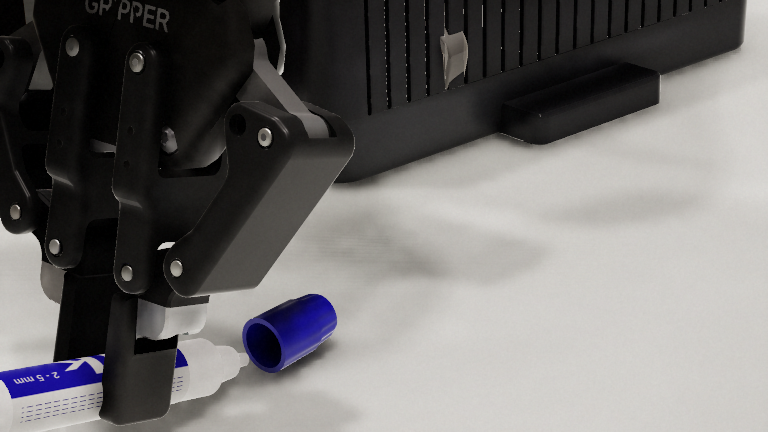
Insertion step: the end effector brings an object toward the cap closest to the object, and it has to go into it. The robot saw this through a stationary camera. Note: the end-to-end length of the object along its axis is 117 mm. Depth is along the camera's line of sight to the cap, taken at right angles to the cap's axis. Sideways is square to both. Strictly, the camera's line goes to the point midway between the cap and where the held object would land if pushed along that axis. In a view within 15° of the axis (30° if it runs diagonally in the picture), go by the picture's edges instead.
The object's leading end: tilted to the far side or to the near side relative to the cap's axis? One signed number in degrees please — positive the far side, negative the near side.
10
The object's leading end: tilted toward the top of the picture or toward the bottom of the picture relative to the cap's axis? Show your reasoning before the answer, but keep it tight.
Leading end at (244, 359)
50 mm back along its center line: (124, 381)
If it were straight, that would be at (124, 425)
The difference has a component of 37.7 px toward the top of the picture
At about 3.48 px/mm, that's 37.7 / 3.48 = 10.8 mm
Its tail end leans asin(10.8 / 50) = 12° that way, so its leading end points toward the bottom of the picture
Answer: down
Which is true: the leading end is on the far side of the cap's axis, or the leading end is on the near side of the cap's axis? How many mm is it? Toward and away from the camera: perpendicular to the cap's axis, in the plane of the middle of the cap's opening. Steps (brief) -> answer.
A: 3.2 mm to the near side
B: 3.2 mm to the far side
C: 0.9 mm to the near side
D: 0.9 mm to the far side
Leading end at (244, 359), cap at (263, 345)
Gap along the axis ≈ 6.6 mm
Pushed straight in, it lands at (259, 350)
Its miss has a component of 6.4 px to the far side
Scale that way ≈ 2.02 px/mm
Offset = 6.4 / 2.02 = 3.2 mm
Answer: B
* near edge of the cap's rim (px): (277, 338)
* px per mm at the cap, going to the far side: 2.0
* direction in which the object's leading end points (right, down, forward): [0.62, -0.07, 0.78]
